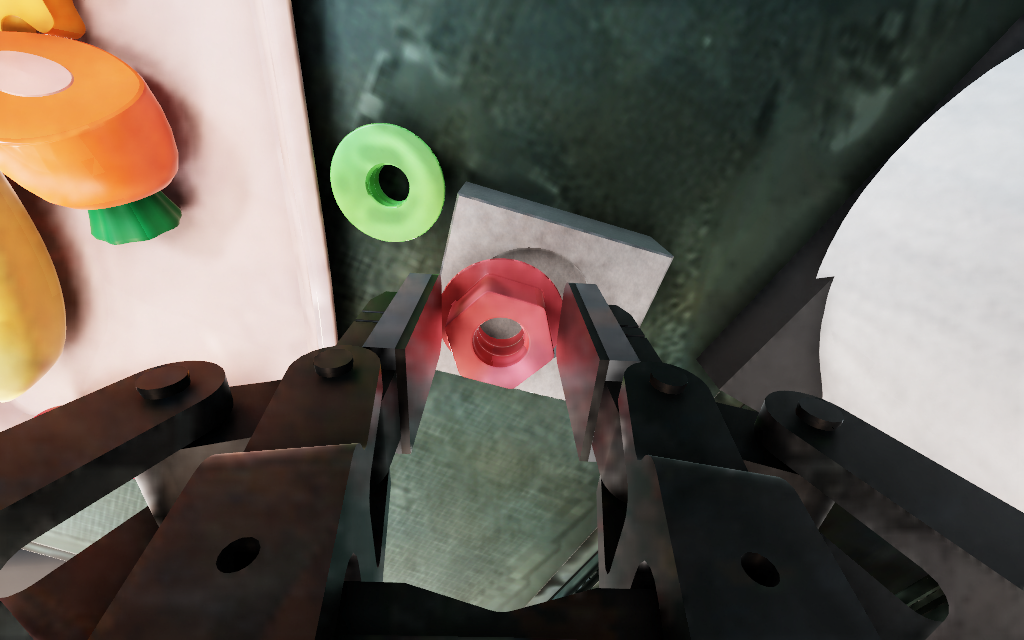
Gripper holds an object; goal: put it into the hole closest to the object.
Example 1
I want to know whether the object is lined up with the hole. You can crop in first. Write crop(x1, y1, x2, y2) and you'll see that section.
crop(300, 150, 650, 500)
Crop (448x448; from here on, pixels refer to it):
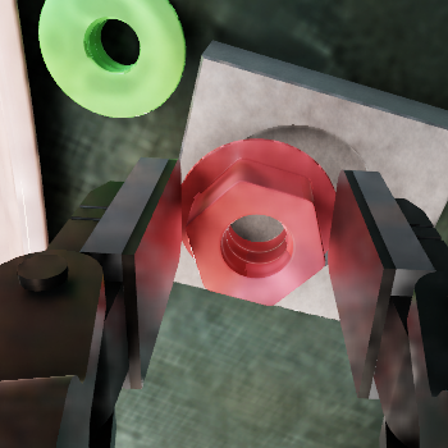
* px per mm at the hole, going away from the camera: 3.8
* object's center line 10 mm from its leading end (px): x=256, y=239
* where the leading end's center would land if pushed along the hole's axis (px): x=259, y=183
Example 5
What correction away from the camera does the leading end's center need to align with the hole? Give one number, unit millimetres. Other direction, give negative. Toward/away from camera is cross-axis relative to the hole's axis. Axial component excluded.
5.6
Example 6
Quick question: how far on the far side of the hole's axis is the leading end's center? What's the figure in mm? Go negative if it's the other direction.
-5.6
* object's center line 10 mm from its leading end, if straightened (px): x=256, y=239
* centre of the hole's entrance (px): x=291, y=204
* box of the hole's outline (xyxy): [210, 124, 373, 273]
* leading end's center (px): x=257, y=216
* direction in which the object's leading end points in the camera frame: [-0.01, -0.43, 0.90]
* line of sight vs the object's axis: 26 degrees
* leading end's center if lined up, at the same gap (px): x=294, y=239
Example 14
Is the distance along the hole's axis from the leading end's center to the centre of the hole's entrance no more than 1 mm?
no
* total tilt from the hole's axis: 1 degree
